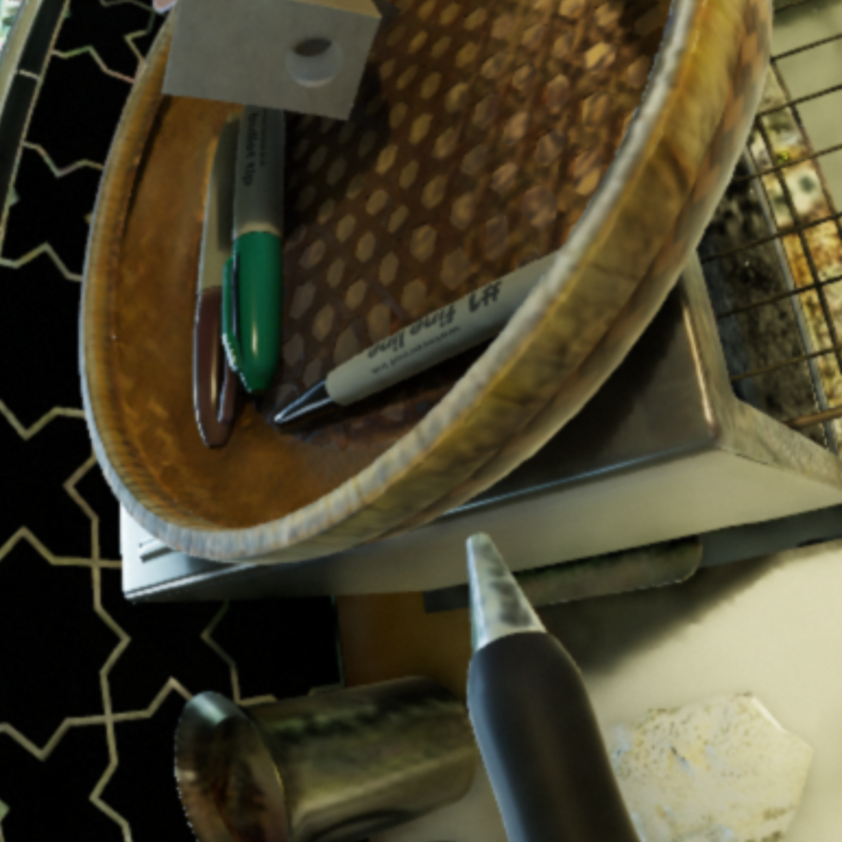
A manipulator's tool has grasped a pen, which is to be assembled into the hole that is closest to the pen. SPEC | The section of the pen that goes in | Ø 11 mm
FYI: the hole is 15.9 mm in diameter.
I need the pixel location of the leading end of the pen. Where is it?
(477, 541)

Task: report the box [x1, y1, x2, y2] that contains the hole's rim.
[285, 34, 342, 86]

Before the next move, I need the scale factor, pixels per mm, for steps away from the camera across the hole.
3.3

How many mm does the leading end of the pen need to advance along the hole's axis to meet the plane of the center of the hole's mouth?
158.3 mm

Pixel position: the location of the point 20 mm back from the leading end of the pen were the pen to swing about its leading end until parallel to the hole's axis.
(532, 711)

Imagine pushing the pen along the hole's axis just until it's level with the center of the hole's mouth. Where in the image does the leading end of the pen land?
(340, 73)

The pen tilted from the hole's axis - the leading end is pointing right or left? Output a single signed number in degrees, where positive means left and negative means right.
0

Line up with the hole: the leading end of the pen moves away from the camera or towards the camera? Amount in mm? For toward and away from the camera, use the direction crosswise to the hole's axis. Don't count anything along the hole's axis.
5.6 mm towards

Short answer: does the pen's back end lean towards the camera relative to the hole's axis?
yes

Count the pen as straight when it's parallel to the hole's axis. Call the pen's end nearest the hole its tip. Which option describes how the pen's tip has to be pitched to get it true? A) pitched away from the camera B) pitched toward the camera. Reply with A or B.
B
